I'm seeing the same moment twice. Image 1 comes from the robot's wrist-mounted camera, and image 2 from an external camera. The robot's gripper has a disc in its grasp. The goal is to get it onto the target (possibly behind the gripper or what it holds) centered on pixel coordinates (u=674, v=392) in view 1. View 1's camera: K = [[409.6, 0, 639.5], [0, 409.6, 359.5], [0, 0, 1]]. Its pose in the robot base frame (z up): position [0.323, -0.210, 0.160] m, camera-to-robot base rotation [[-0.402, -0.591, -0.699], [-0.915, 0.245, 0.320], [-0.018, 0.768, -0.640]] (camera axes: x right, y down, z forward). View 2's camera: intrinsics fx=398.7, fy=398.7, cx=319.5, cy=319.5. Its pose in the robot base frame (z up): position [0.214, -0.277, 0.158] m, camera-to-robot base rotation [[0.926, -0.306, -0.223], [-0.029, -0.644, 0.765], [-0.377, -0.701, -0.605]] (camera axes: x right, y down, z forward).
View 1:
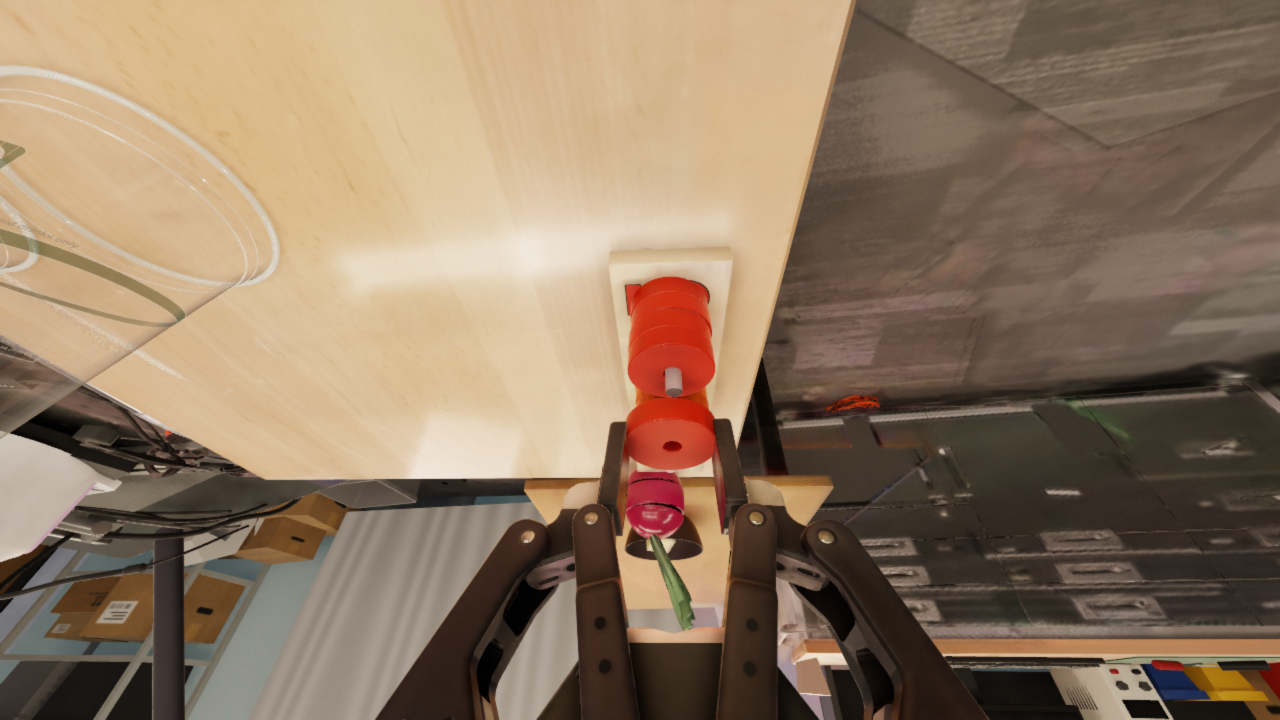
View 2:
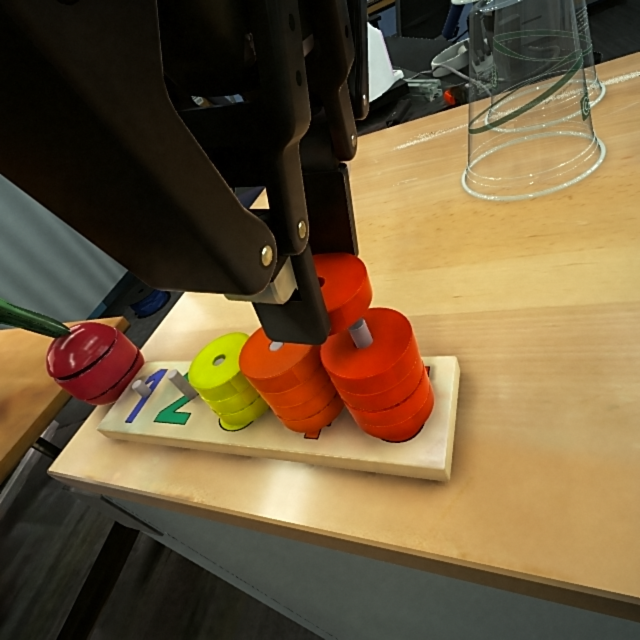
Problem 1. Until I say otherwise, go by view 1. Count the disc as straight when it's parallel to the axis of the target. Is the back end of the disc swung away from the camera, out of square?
No
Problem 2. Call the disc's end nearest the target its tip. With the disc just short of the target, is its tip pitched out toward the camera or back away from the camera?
Back away from the camera
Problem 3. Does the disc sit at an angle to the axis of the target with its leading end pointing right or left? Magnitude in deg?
right, 1 degree
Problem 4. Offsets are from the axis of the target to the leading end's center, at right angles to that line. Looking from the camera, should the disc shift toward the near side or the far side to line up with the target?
Near side
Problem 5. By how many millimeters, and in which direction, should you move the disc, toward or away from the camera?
10 mm toward the camera
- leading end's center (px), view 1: (670, 425)
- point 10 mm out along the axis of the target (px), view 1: (675, 413)
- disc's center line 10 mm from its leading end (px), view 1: (670, 446)
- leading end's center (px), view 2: (323, 303)
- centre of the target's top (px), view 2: (355, 323)
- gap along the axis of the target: 9 mm
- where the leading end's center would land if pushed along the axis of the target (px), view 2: (332, 321)
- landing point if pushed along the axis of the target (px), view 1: (669, 406)
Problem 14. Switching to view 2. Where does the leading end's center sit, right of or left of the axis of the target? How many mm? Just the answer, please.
left, 7 mm
